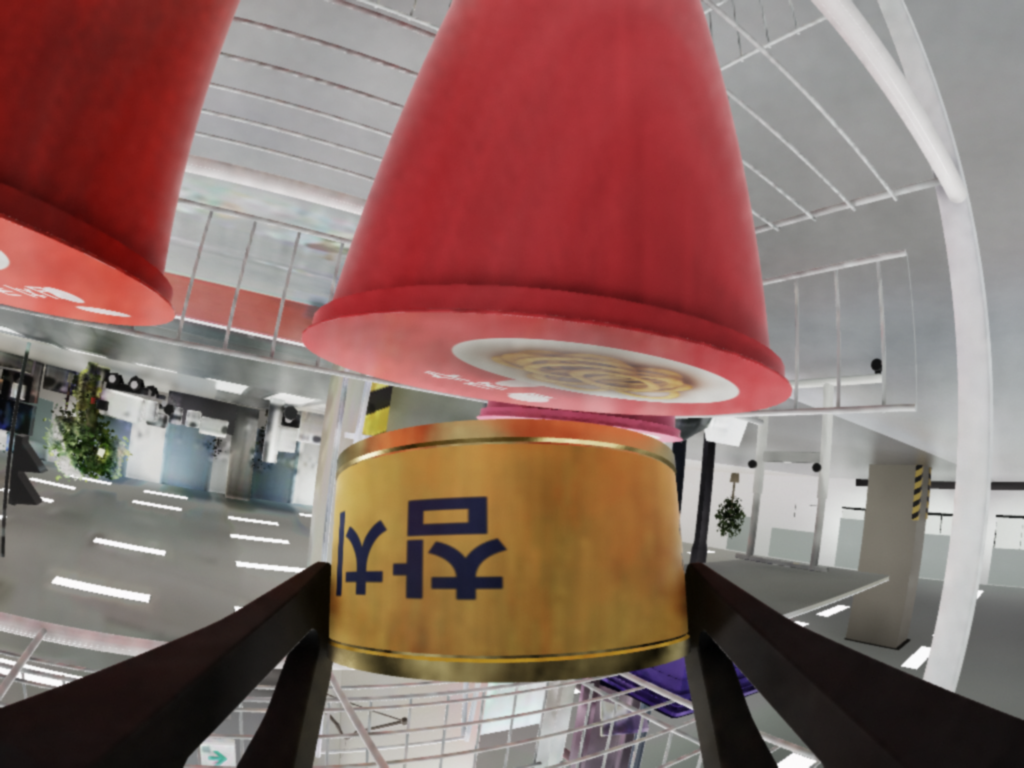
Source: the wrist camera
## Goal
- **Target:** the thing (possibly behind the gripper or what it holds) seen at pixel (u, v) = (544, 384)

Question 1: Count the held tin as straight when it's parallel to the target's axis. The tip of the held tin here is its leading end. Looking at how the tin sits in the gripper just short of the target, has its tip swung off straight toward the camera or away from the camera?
Its tip has swung 16° away from the camera.

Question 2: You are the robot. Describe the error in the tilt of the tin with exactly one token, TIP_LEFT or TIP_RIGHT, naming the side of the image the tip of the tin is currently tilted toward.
TIP_LEFT

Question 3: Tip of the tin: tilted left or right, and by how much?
Left by 8°

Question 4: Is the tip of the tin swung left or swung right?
It's swung left.

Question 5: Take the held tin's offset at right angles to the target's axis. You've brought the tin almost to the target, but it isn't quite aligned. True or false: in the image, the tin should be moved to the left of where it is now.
False
